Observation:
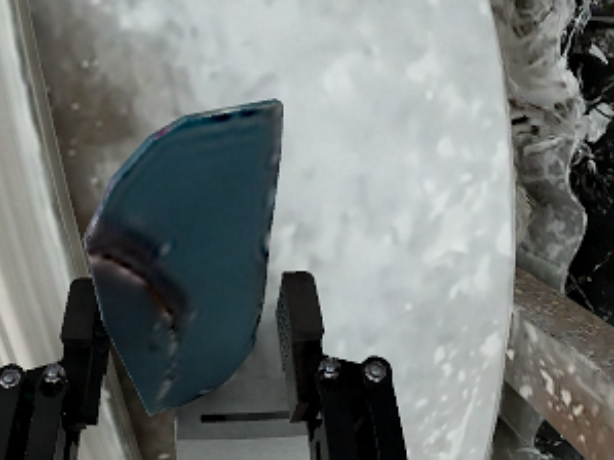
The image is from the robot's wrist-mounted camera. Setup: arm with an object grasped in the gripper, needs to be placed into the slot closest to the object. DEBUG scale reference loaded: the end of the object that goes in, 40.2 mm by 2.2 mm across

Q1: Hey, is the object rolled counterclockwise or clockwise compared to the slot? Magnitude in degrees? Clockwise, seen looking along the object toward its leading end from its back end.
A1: Counterclockwise, 27 degrees
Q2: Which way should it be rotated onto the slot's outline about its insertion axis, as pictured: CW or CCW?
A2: CW
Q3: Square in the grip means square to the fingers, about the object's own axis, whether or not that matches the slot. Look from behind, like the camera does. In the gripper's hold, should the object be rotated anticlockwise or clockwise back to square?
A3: It should be rotated clockwise by 27 degrees.
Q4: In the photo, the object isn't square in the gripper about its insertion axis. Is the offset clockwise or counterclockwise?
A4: Counterclockwise
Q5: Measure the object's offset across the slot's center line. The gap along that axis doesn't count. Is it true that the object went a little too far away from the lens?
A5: Yes
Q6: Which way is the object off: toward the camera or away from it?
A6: Away from the camera, 4 mm.
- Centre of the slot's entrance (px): [259, 416]
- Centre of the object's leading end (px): [197, 396]
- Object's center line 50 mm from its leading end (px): [198, 315]
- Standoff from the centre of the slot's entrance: 1 mm
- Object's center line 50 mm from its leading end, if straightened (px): [198, 318]
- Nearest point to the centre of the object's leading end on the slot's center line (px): [260, 415]
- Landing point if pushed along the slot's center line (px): [197, 398]
